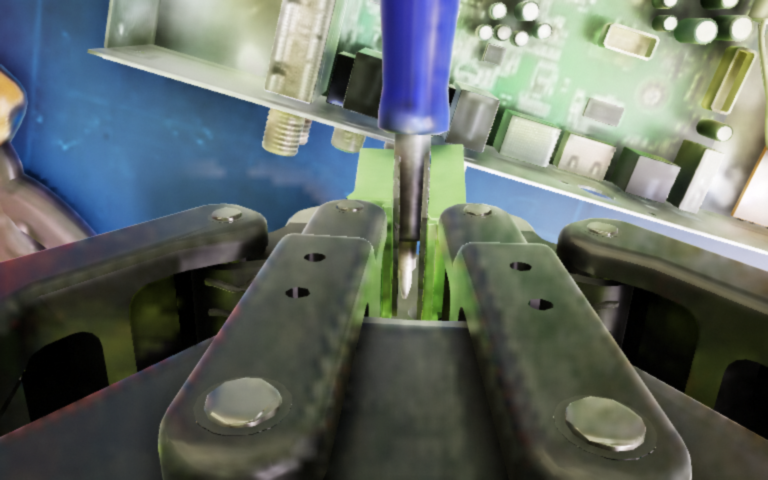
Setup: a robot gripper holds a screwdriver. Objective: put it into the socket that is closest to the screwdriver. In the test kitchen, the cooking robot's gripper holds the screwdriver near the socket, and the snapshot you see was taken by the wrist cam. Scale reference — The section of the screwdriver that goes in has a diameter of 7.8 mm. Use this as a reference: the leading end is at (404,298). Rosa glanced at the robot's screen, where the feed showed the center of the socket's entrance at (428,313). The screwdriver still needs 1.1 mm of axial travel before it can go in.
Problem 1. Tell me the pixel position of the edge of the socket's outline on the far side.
(429,304)
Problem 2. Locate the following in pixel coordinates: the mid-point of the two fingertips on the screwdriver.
(408,202)
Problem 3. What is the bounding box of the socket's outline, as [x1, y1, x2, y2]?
[408, 304, 450, 323]
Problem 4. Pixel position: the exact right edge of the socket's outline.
(450,315)
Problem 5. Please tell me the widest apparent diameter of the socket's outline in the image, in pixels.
42
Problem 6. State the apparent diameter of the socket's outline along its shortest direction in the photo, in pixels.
19
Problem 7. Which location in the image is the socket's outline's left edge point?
(407,312)
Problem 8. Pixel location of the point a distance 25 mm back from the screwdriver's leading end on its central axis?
(409,190)
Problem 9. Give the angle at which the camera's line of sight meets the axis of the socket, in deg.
64
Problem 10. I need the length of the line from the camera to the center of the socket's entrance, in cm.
13.9 cm
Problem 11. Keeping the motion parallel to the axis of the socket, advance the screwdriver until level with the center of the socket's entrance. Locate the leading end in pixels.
(404,302)
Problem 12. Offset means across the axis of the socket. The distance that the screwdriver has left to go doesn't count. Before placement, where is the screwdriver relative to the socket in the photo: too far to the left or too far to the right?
It's too far to the left.
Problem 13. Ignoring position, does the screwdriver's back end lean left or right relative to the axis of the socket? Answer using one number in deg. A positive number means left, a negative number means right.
0
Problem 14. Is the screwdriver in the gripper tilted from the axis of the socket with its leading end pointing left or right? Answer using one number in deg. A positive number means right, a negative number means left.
0
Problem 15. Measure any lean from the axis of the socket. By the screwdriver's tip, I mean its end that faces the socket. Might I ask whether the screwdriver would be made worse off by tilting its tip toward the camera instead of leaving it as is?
Yes
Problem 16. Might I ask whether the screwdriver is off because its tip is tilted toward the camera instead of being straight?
Yes
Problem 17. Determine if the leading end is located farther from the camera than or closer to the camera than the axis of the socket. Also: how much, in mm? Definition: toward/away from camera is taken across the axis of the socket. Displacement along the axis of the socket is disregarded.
4.9 mm farther
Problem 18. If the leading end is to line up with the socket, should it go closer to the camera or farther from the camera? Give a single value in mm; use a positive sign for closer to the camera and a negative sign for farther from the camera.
+4.9
